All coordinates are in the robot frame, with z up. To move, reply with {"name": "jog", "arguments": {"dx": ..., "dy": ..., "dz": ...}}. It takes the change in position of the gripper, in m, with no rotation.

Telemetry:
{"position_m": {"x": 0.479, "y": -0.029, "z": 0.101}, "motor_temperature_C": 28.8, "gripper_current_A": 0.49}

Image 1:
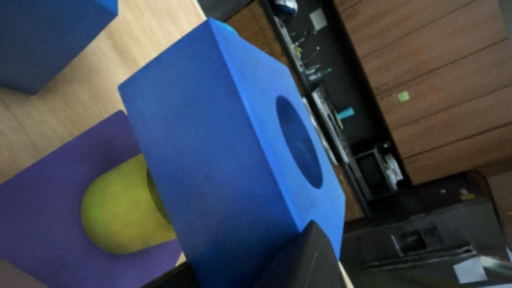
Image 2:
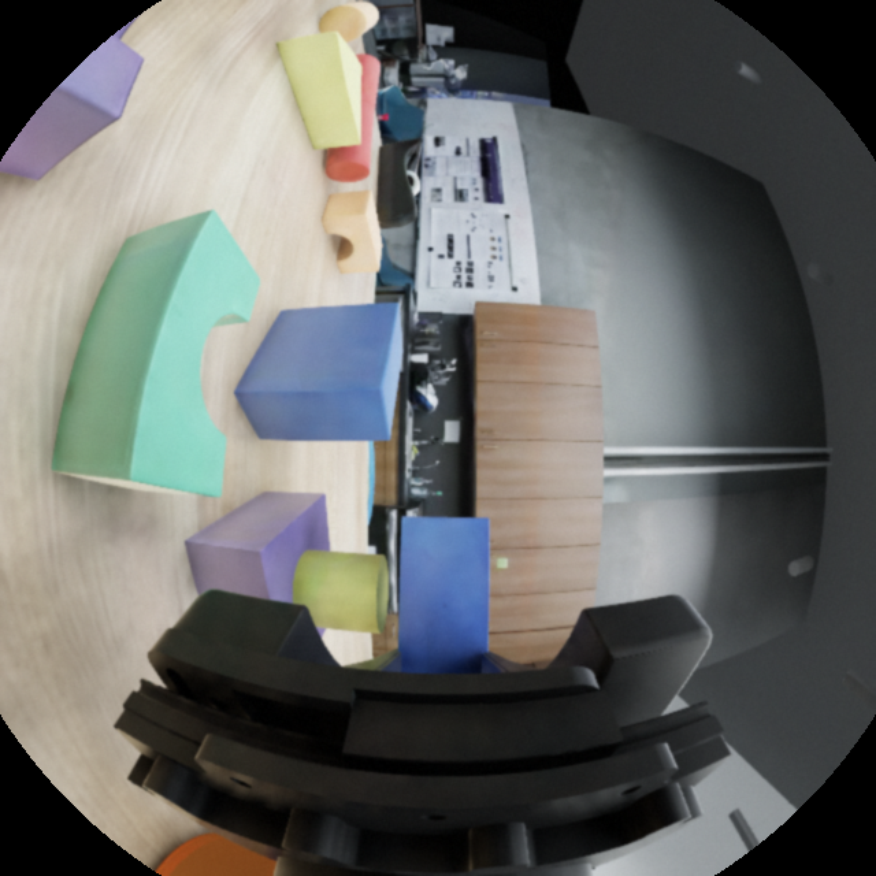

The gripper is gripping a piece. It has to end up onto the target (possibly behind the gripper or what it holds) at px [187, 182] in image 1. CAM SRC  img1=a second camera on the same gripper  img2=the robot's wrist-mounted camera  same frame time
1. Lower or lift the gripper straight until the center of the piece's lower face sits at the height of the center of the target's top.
{"name": "jog", "arguments": {"dx": 0.000, "dy": 0.000, "dz": -0.010}}
